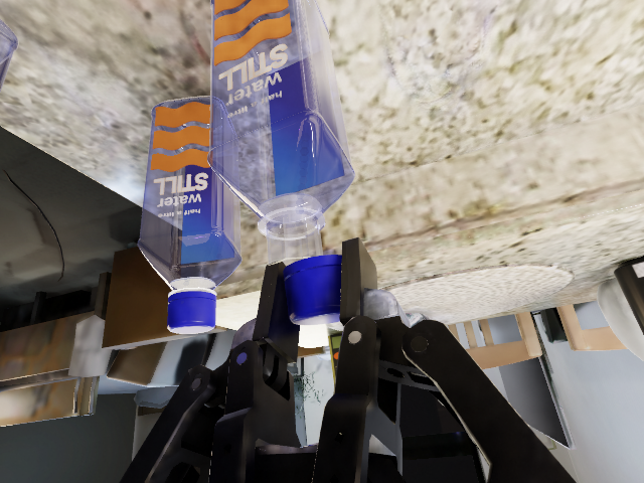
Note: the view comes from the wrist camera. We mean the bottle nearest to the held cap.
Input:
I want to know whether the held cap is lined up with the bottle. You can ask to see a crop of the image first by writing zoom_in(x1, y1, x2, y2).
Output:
zoom_in(230, 160, 410, 340)
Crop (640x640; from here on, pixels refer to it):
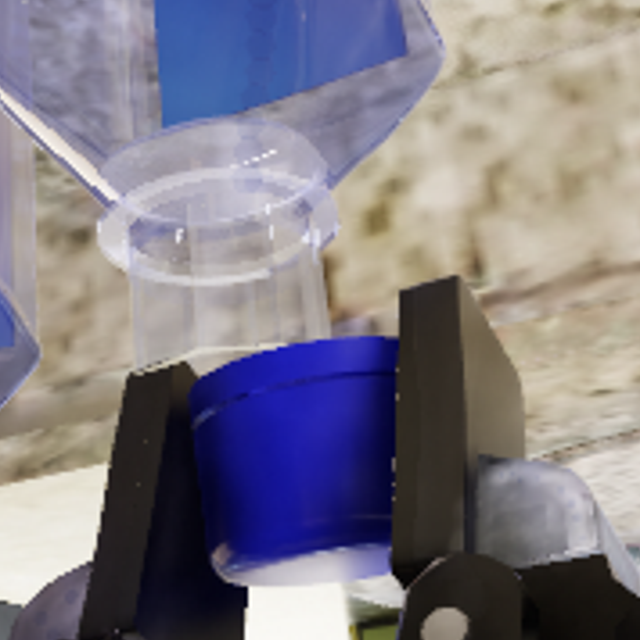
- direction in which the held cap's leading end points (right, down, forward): [-0.14, -0.92, 0.35]
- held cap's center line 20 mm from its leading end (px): (343, 545)
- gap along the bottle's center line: 3.4 mm
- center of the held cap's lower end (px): (318, 381)
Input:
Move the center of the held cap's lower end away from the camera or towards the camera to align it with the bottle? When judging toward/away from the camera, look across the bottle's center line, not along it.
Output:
away
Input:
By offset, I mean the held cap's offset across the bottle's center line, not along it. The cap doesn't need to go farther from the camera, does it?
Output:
Yes, it does.
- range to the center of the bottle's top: 16.1 cm
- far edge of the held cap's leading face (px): (318, 416)
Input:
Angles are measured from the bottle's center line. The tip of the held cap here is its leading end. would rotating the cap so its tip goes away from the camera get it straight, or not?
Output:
yes
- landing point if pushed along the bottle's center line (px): (315, 355)
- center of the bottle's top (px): (234, 382)
